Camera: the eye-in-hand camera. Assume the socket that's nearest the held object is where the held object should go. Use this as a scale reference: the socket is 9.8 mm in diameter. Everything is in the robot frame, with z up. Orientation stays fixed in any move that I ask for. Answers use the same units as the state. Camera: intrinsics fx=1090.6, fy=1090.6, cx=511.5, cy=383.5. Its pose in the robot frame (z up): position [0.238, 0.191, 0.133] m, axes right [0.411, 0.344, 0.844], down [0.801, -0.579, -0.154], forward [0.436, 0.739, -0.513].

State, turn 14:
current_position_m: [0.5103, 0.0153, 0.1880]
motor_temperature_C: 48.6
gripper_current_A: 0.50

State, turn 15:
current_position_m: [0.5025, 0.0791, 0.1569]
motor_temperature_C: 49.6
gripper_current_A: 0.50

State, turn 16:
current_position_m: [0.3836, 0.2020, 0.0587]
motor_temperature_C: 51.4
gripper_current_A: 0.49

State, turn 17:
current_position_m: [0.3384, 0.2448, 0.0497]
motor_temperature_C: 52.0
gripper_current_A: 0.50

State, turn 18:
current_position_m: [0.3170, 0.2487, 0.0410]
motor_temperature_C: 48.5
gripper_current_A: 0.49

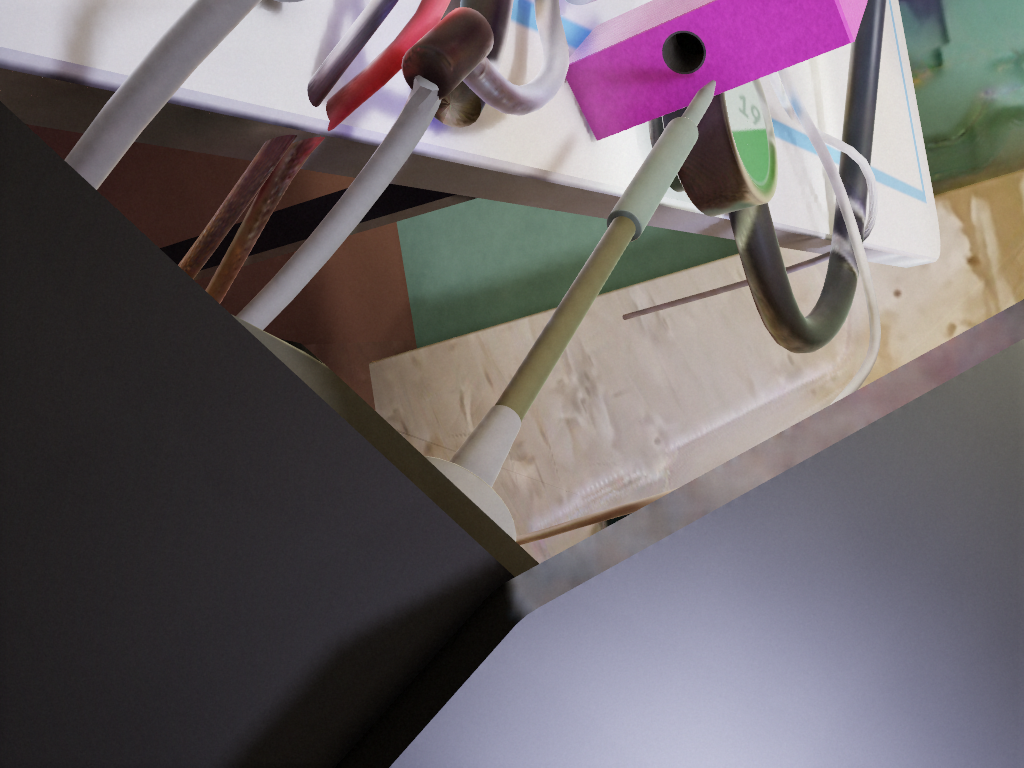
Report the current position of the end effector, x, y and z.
[0.3170, 0.2487, 0.0410]
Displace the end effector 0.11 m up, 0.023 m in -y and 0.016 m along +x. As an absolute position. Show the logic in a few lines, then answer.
Now at [0.3170, 0.2487, 0.0410]
Move by [0.0160, -0.0230, 0.1100]
x: 0.3170 + 0.0160 = 0.3330
y: 0.2487 - 0.0230 = 0.2257
z: 0.0410 + 0.1100 = 0.1510
Final answer: [0.3330, 0.2257, 0.1510]
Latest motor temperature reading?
48.5 C
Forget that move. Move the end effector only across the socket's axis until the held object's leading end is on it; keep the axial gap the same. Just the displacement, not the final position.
[-0.0074, 0.0000, -0.0064]
